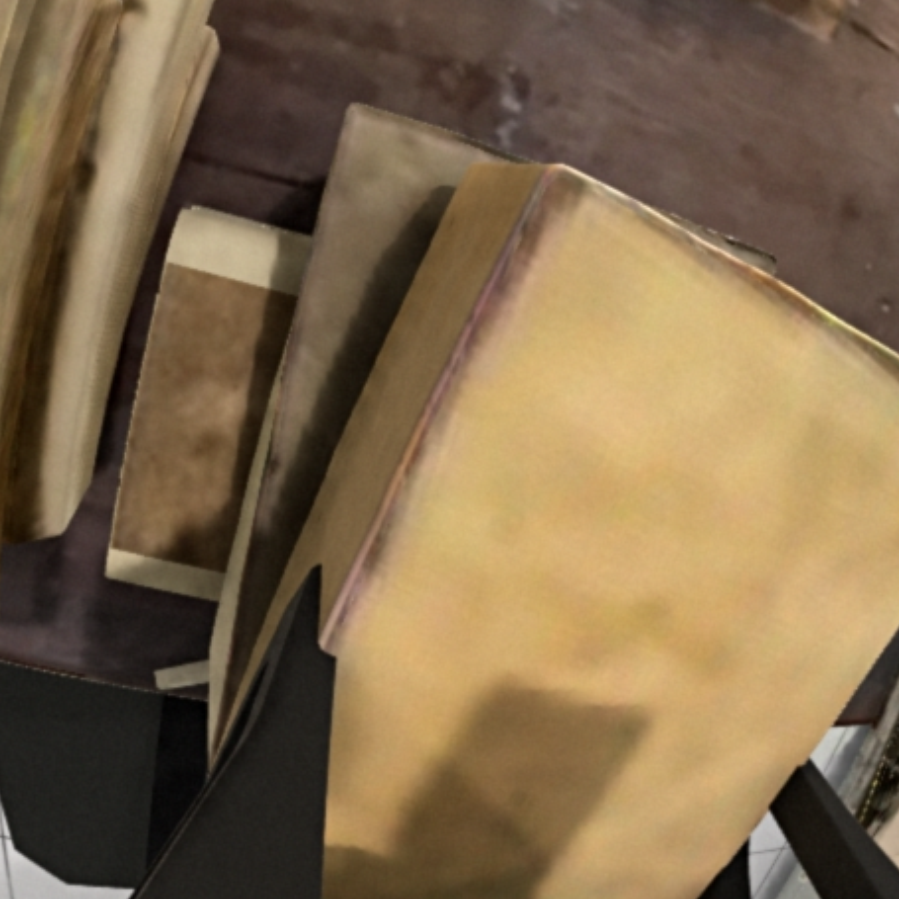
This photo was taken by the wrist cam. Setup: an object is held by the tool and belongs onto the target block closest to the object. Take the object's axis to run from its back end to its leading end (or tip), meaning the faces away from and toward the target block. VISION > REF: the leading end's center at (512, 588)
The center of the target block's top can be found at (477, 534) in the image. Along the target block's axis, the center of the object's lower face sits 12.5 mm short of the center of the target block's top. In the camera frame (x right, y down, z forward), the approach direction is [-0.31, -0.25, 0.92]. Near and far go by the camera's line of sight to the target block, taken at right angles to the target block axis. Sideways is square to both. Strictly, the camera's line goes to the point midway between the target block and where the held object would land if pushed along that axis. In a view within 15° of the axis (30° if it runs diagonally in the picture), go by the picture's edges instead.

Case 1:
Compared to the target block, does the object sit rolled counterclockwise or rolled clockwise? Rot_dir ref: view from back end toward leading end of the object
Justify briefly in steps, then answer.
Across its leading end, its midline runs from (379, 828) to (681, 261)
Matched to the target block, that would run from (420, 834) to (635, 240)
So it's rolled about 8° clockwise
Answer: Clockwise
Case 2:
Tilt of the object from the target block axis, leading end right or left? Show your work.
Leading end at (512, 588)
30 mm back along its center line: (554, 677)
If it were straight, that would be at (566, 672)
The difference has a component of 12.5 px left
At about 6.17 px/mm, that's 12.5 / 6.17 = 2.0 mm
Its back end leans asin(2.0 / 30) = 4° that way, so its leading end points right
Answer: Right
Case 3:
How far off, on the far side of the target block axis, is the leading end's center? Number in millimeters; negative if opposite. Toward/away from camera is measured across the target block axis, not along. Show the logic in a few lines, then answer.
Leading end at (512, 588), target block at (477, 534)
Gap along the axis ≈ 12.5 mm
Pushed straight on, it lands at (494, 560)
Its miss has a component of 31.3 px away from the camera
Scale that way ≈ 4.24 px/mm
Offset = 31.3 / 4.24 = 7.4 mm
Answer: 7.4
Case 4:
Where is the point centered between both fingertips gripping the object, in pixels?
(550, 658)
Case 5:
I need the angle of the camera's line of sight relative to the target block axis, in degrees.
29 degrees
